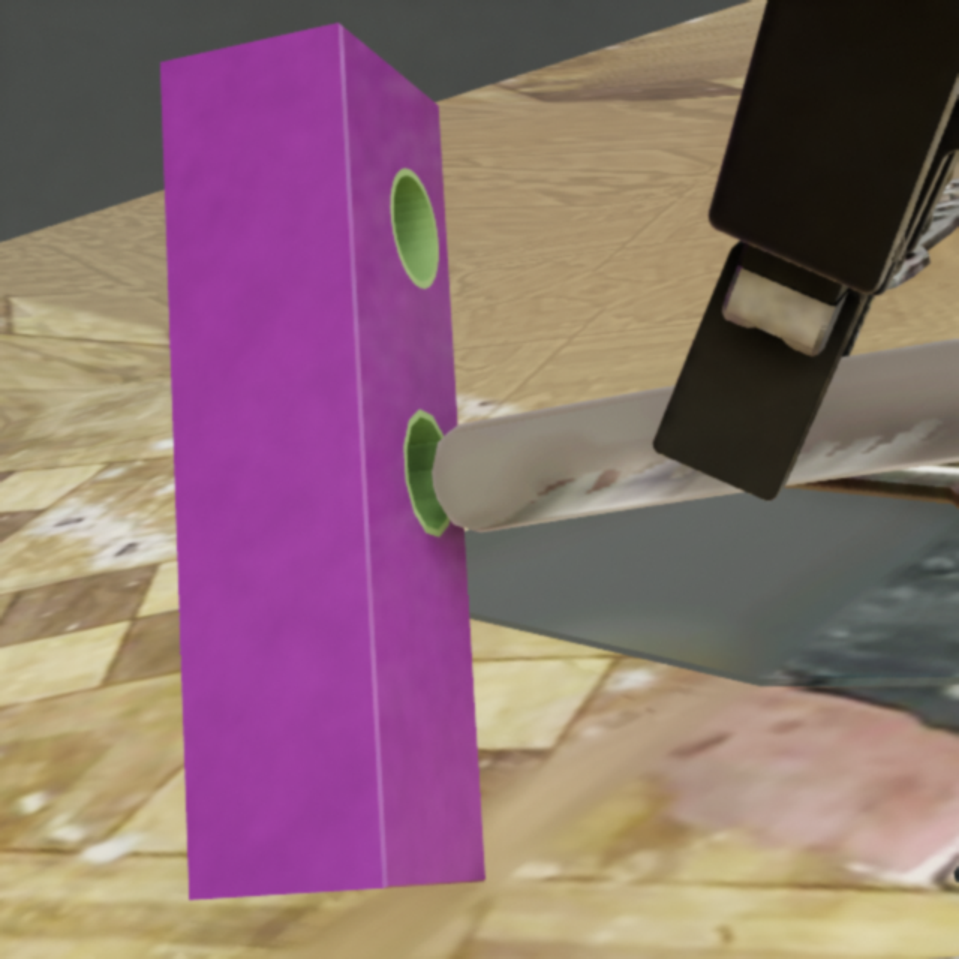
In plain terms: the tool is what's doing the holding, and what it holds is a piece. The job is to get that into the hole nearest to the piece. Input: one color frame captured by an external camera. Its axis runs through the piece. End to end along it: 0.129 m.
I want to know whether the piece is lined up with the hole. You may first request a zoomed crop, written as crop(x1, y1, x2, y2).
crop(300, 240, 730, 670)
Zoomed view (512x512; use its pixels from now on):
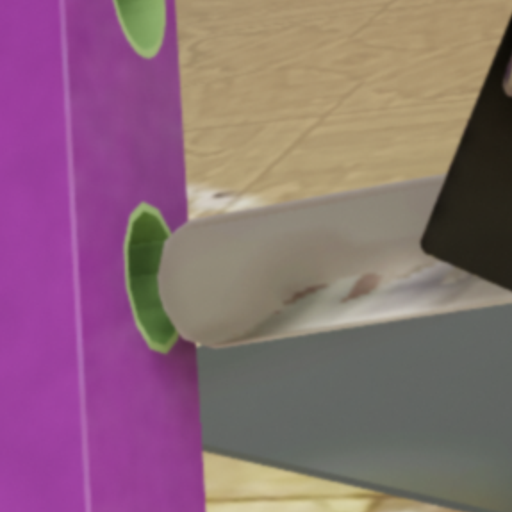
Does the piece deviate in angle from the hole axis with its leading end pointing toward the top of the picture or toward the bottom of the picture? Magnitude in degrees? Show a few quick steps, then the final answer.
Leading end at (167, 289)
30 mm back along its center line: (350, 260)
If it were straight, that would be at (354, 263)
The difference has a component of 4.0 px toward the top of the picture
At about 6.78 px/mm, that's 4.0 / 6.78 = 0.6 mm
Its rear end leans asin(0.6 / 30) = 1° that way, so its leading end points toward the bottom of the picture
Answer: Down, 1 deg
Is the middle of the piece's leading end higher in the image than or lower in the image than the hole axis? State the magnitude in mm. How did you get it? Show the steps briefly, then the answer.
Leading end at (167, 289), hole at (154, 278)
Gap along the axis ≈ 3.2 mm
Pushed straight in, it lands at (148, 291)
Its miss has a component of 12.5 px toward the bottom of the picture
Scale that way ≈ 6.53 px/mm
Offset = 12.5 / 6.53 = 1.9 mm
Answer: Lower, 1.9 mm
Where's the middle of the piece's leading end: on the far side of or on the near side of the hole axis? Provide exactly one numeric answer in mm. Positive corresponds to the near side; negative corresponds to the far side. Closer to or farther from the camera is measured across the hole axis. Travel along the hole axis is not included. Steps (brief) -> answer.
Leading end at (167, 289), hole at (154, 278)
Gap along the axis ≈ 3.2 mm
Pushed straight in, it lands at (148, 291)
Its miss has a component of 7.8 px to the near side
Scale that way ≈ 2.43 px/mm
Offset = 7.8 / 2.43 = 3.2 mm
Answer: +3.2
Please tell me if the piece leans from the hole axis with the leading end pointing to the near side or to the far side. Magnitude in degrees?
Far side, 4 deg
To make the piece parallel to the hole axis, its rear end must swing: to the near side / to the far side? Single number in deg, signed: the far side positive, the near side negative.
+4
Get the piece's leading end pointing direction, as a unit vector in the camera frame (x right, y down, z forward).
[-0.90, 0.14, 0.41]
